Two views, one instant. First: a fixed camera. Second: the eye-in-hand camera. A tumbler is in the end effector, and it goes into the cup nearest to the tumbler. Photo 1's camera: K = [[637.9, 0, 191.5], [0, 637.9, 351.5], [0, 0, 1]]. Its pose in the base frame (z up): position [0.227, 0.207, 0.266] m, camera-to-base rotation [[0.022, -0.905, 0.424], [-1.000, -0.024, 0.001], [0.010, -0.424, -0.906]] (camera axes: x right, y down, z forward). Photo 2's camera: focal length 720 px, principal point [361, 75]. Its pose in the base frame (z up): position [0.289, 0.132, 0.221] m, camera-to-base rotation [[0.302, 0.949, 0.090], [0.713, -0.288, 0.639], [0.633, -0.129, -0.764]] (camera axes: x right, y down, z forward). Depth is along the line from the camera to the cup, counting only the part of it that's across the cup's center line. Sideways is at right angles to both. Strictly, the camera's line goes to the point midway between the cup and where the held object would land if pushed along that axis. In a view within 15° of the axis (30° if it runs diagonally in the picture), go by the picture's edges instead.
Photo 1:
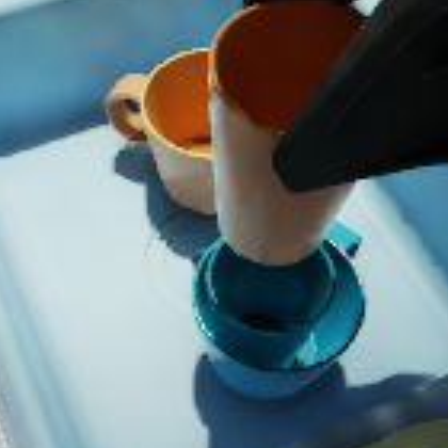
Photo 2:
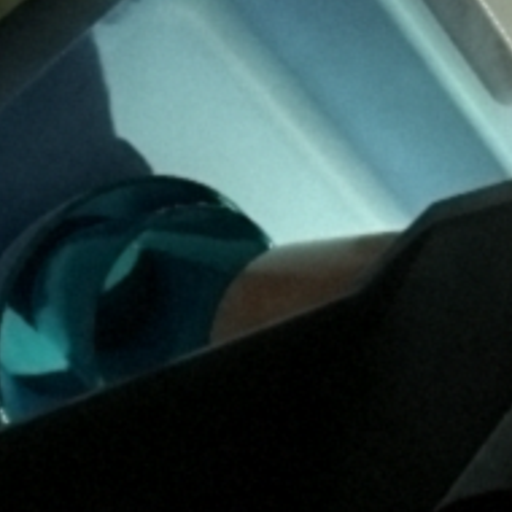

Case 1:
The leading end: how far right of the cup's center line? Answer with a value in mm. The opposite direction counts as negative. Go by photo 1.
-3.3

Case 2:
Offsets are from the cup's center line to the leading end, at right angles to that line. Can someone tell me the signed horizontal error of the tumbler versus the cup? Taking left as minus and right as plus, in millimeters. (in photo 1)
-3.3 mm

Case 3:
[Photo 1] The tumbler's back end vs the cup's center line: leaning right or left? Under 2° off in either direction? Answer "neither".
neither

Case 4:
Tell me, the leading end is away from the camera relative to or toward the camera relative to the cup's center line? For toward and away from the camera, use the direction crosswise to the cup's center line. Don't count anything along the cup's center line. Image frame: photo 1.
Away

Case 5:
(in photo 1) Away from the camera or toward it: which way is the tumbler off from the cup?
away
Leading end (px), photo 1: [271, 220]
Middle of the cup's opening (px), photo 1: [271, 276]
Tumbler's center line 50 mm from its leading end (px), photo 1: [305, 73]
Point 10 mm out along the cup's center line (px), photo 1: [275, 258]
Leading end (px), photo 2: [293, 338]
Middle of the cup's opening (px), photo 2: [198, 316]
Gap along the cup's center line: 25.8 mm
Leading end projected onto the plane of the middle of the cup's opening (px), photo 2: [215, 317]
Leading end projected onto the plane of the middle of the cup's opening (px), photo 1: [261, 270]

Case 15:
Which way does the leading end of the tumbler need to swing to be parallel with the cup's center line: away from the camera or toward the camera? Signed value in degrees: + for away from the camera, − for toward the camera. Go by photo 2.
-1

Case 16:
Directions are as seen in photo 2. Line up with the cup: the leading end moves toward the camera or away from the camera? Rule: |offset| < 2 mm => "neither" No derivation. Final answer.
Toward

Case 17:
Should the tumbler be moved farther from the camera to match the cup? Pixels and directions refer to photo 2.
No
